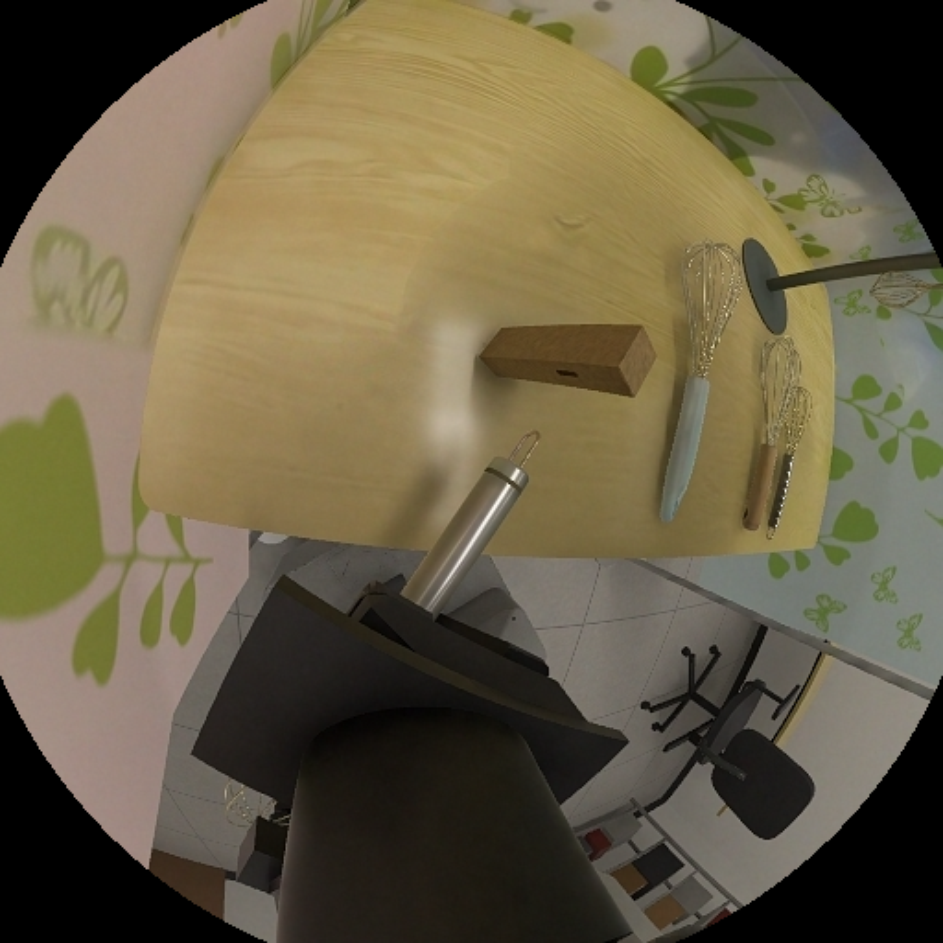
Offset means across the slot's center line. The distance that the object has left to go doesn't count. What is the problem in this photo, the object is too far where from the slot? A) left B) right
B

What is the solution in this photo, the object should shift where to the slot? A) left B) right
A

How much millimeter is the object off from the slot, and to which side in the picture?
3.3 mm to the right

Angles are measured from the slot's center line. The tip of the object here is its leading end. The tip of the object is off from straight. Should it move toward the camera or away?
toward

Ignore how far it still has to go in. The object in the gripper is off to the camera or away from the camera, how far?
Away from the camera, 6.5 mm.

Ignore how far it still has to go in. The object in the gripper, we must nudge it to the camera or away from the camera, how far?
To the camera, 6.5 mm.
